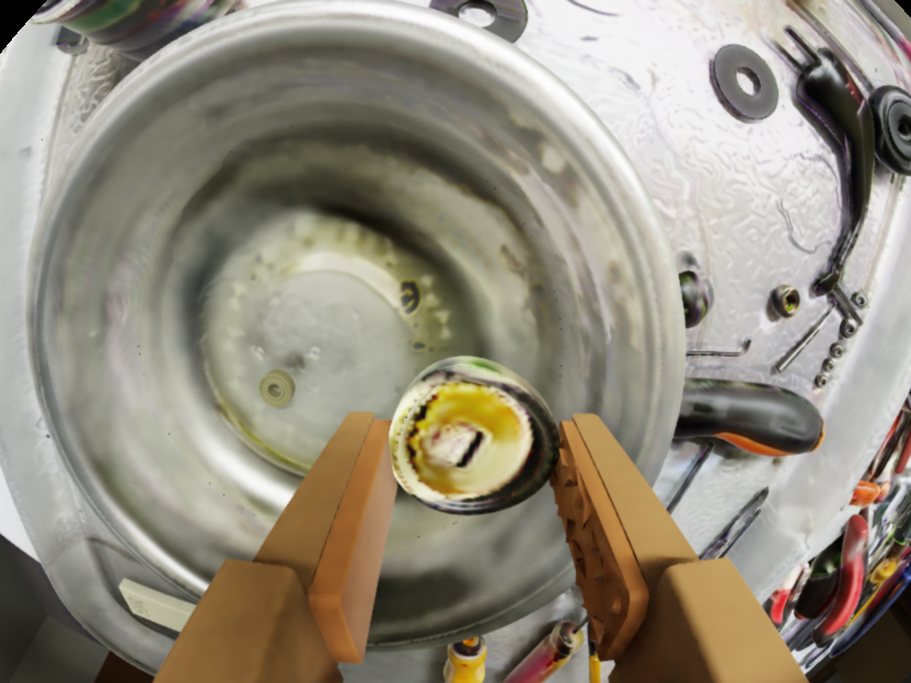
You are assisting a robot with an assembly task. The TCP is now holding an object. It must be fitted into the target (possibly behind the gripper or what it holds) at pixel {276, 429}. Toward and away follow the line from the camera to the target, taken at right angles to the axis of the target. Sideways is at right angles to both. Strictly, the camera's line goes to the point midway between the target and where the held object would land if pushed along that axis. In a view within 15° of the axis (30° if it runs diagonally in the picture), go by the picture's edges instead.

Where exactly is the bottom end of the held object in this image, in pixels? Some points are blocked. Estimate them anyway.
[468, 435]
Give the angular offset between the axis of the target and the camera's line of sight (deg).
37.4°
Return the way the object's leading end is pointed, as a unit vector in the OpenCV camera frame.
[-0.02, -0.59, 0.81]
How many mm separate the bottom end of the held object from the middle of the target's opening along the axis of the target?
4 mm
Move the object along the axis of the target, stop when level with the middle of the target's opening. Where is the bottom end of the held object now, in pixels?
[467, 424]
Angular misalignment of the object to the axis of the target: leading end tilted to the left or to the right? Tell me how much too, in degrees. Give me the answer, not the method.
Left, 2.0°
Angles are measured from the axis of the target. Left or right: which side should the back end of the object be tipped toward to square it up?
Left
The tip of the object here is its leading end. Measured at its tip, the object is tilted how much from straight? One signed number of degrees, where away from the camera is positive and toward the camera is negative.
-7.8°
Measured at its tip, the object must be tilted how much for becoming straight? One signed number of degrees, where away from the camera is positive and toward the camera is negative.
+7.8°
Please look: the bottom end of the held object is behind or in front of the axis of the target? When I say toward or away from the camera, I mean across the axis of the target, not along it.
In front
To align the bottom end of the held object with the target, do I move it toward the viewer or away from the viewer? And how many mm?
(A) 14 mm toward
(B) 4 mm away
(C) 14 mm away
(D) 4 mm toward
C
